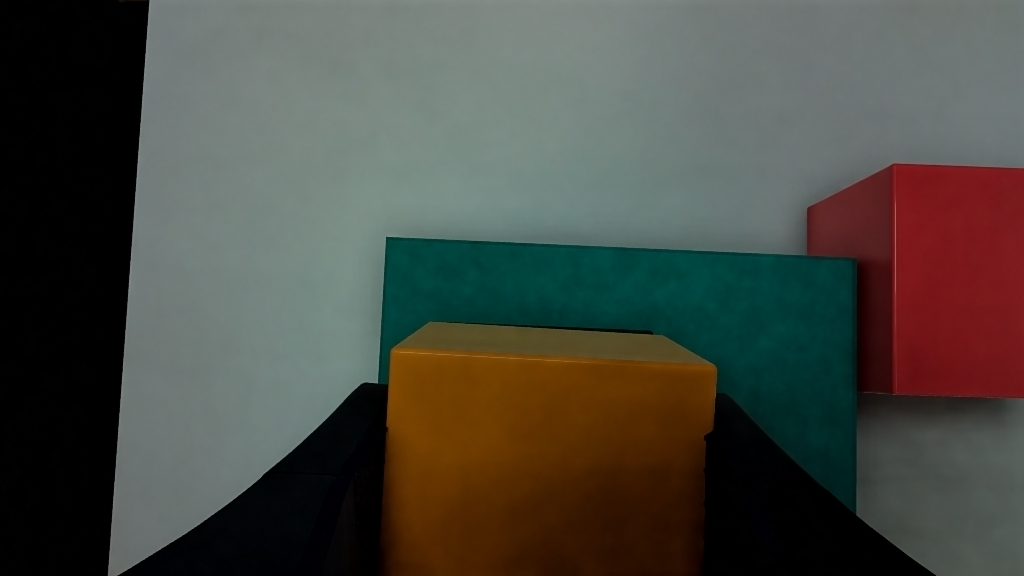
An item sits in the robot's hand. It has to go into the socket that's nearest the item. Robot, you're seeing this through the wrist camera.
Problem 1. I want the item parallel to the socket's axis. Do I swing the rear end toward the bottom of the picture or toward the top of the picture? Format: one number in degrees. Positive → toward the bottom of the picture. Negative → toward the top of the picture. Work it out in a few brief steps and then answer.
Leading end at (540, 445)
30 mm back along its center line: (542, 495)
If it were straight, that would be at (553, 466)
The difference has a component of 29.7 px toward the bottom of the picture
At about 7.61 px/mm, that's 29.7 / 7.61 = 3.9 mm
Its rear end leans asin(3.9 / 30) = 7° that way, so its leading end points toward the top of the picture
Answer: -7
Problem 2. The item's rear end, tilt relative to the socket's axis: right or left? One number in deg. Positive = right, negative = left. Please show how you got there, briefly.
Leading end at (540, 445)
30 mm back along its center line: (542, 495)
If it were straight, that would be at (553, 466)
The difference has a component of 10.8 px left
At about 7.47 px/mm, that's 10.8 / 7.47 = 1.4 mm
Its rear end leans asin(1.4 / 30) = 3° that way, so its leading end points right
Answer: -3
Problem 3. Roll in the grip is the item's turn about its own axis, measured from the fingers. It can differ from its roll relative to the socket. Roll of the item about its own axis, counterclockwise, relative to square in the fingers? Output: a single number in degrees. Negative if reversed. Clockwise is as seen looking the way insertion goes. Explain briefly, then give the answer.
Across its leading end, its midline runs from (421, 438) to (659, 452)
Square in the fingers, that would run from (421, 439) to (659, 450)
So it's rolled about 1° clockwise
Answer: -1
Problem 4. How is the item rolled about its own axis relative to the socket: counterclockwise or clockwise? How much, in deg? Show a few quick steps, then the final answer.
Across its leading end, its midline runs from (421, 438) to (659, 452)
Matched to the socket, that would run from (421, 439) to (659, 450)
So it's rolled about 1° clockwise
Answer: 1° clockwise
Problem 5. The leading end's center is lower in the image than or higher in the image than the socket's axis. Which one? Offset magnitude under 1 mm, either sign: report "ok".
ok
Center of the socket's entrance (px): (538, 438)
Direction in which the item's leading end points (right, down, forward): [0.02, -0.04, 1.00]
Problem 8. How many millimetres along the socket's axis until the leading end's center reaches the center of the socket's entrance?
Unclear when looking along the axis: about 4 to 21 mm. A look from the side would help.
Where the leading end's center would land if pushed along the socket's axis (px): (537, 440)
